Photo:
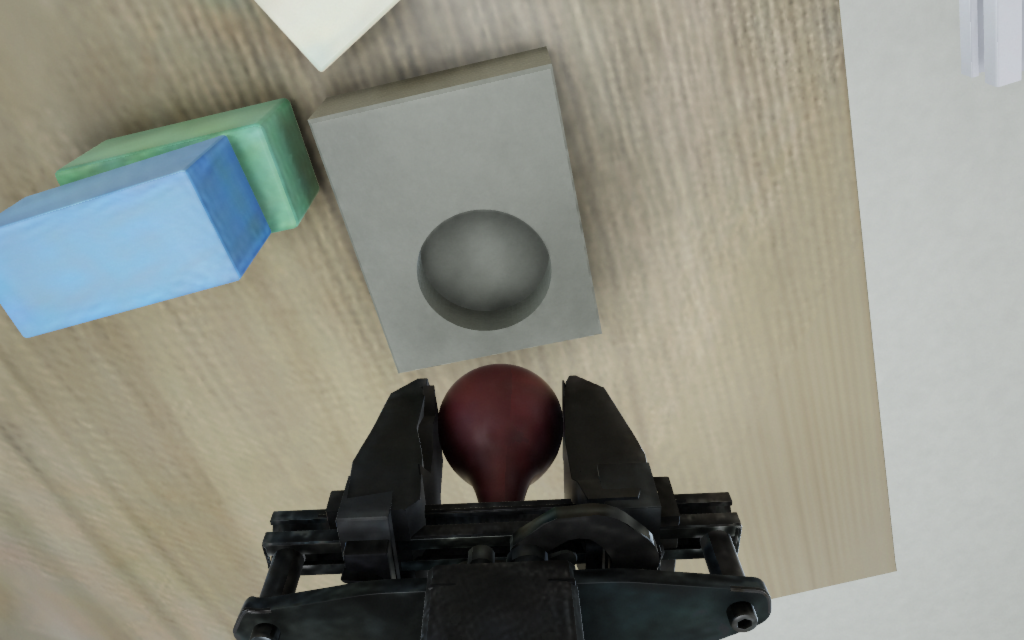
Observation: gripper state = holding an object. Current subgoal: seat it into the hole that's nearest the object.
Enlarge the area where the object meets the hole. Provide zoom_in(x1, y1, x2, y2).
zoom_in(190, 70, 640, 520)
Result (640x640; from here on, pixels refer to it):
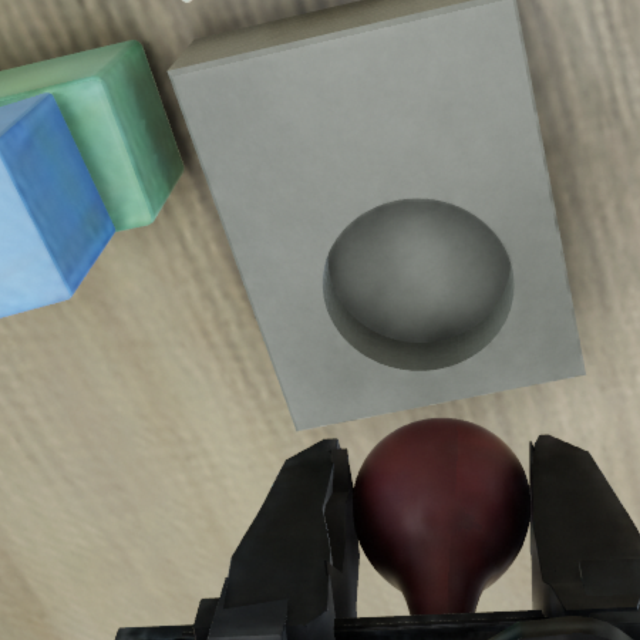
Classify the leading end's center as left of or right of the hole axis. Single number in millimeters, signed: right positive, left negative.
+5.0
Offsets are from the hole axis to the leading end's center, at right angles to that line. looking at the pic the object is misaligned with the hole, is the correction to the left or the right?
to the left
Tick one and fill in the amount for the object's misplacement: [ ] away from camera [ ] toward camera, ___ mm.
Away from camera, 25.6 mm
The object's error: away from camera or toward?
Away from the camera.
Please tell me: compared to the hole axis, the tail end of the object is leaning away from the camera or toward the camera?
Away
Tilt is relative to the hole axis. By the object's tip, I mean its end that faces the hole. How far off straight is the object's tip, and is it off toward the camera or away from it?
6.6°, toward the camera
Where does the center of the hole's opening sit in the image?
(418, 288)
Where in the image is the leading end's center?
(441, 472)
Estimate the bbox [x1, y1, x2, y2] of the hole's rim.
[322, 198, 513, 370]
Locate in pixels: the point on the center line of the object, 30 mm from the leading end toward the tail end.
(442, 594)
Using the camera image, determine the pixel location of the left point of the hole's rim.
(322, 287)
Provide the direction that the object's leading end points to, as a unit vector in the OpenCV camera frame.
[-0.02, -0.59, 0.81]
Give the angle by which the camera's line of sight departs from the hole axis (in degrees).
26.2°
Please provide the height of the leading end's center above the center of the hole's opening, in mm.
27.6 mm
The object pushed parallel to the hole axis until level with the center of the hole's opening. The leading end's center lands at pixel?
(441, 396)
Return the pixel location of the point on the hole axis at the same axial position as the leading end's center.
(416, 356)
